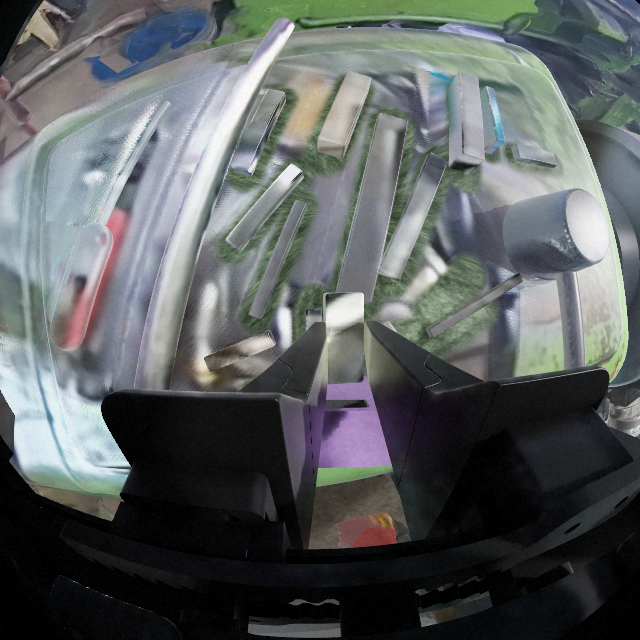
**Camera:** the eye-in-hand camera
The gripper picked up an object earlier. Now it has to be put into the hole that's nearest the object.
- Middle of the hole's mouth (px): (343, 403)
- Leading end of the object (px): (344, 381)
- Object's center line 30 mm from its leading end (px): (343, 301)
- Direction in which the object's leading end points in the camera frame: [0.02, 0.99, 0.11]
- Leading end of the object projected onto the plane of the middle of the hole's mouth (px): (343, 404)
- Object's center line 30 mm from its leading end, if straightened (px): (345, 301)
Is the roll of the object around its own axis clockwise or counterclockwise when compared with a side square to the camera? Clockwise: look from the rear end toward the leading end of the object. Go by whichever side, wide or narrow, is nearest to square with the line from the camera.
Counterclockwise
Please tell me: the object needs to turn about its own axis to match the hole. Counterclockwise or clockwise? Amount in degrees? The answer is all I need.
Clockwise, 6°
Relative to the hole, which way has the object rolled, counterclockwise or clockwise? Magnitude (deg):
Counterclockwise, 6°
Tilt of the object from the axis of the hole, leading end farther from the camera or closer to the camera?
Farther
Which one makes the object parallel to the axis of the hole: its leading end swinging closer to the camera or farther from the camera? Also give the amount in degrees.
Closer, 5°
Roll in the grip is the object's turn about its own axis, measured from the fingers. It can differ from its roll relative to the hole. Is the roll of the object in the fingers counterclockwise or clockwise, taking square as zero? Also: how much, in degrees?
Counterclockwise, 7°
